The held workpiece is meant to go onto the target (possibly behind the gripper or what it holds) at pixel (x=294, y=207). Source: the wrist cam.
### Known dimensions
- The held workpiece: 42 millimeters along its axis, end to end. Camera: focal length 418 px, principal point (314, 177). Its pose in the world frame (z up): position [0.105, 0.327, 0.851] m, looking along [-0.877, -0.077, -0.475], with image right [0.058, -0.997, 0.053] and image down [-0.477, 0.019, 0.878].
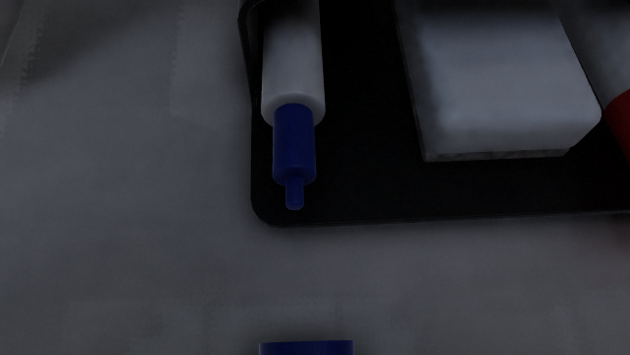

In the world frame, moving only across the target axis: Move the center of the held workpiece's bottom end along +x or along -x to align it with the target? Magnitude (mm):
2.5 mm -x
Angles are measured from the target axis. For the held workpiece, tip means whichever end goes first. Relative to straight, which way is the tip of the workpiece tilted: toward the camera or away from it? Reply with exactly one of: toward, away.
toward
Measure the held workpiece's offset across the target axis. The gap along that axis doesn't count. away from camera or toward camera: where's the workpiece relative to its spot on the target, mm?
toward camera, 2.4 mm
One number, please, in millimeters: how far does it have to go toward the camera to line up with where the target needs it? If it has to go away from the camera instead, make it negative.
-2.4 mm
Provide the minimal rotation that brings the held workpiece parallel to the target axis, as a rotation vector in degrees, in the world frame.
[1, 6, 0]
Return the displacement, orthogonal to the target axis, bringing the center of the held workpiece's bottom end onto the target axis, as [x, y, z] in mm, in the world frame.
[-2.5, 1.4, 0.0]
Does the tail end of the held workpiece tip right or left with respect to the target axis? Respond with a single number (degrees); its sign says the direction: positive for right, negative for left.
-1
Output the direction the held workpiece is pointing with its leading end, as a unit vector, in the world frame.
[0.10, -0.02, -0.99]
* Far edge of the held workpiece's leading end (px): (306, 342)
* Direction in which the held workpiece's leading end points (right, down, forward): [-0.03, -0.92, 0.38]
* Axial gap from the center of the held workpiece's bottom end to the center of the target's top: 30.7 mm
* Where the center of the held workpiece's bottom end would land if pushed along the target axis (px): (301, 202)
